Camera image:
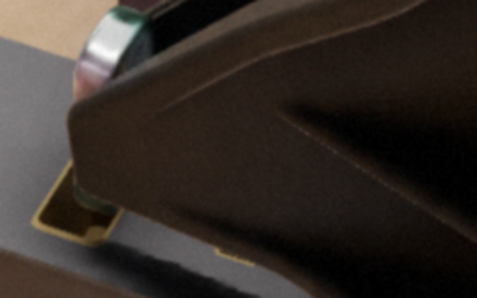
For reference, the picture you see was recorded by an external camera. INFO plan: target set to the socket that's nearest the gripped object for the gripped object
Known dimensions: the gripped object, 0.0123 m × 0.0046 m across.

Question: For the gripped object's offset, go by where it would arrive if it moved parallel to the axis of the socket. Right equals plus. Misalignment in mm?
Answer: 2.2 mm

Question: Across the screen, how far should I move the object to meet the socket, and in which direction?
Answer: 2.2 mm to the left

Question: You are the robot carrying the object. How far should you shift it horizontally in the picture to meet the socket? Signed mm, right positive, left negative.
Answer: -2.2 mm

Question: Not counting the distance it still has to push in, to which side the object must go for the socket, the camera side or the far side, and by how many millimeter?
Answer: To the far side, 1.7 mm.

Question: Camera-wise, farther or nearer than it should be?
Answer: Nearer
